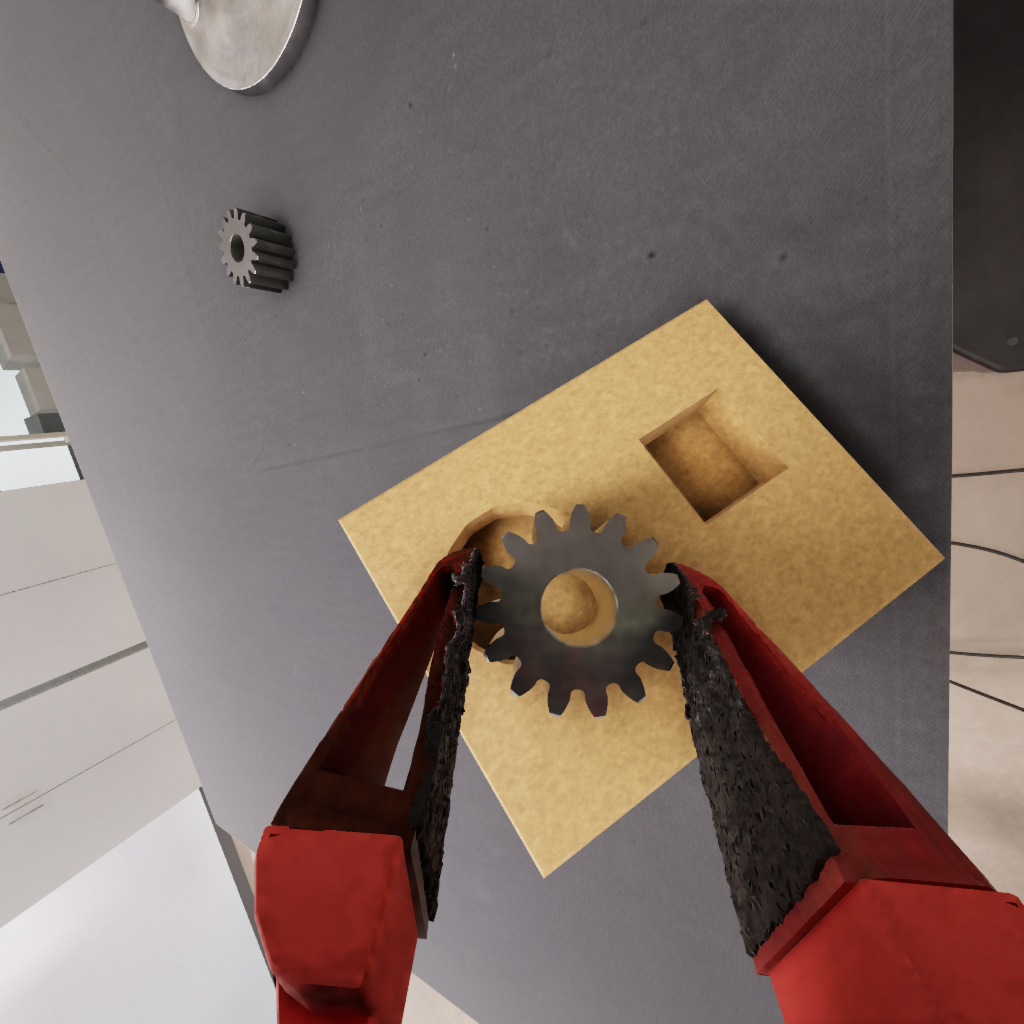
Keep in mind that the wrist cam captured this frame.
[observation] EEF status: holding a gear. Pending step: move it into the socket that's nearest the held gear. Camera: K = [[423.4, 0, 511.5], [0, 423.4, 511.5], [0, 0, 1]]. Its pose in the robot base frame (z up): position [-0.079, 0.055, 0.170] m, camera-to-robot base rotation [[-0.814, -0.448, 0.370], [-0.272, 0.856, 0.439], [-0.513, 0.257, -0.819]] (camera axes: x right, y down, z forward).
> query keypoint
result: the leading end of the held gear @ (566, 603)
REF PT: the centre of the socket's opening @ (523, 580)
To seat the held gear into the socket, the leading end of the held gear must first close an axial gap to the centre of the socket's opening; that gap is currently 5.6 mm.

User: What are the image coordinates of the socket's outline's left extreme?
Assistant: (442, 580)
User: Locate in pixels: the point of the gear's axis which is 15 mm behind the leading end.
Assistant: (572, 605)
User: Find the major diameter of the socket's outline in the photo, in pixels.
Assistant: 163
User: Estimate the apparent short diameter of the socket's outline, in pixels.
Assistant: 160
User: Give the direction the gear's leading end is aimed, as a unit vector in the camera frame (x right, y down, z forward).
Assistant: [0.02, 0.19, 0.98]
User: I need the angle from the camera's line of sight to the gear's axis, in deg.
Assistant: 6
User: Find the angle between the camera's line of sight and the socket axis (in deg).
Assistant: 6
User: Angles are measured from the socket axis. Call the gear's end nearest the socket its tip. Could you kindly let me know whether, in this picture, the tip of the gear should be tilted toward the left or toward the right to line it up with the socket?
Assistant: The tip should be tilted toward the left.
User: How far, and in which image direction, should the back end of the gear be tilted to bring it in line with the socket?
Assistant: 2° to the right
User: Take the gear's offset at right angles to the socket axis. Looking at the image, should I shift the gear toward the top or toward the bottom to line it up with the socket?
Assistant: Shift it toward the top of the image.
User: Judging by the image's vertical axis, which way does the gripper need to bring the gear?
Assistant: Up
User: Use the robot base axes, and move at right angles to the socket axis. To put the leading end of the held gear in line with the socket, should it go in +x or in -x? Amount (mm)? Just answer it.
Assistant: 12 mm +x
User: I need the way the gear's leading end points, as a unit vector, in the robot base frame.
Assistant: [0.26, 0.58, -0.77]
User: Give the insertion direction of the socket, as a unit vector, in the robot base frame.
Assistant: [0.25, 0.64, -0.72]
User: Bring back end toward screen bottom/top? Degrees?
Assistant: Toward screen top, 4°
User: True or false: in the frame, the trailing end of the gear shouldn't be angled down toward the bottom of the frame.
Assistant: True
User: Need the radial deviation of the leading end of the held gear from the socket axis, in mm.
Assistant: 13
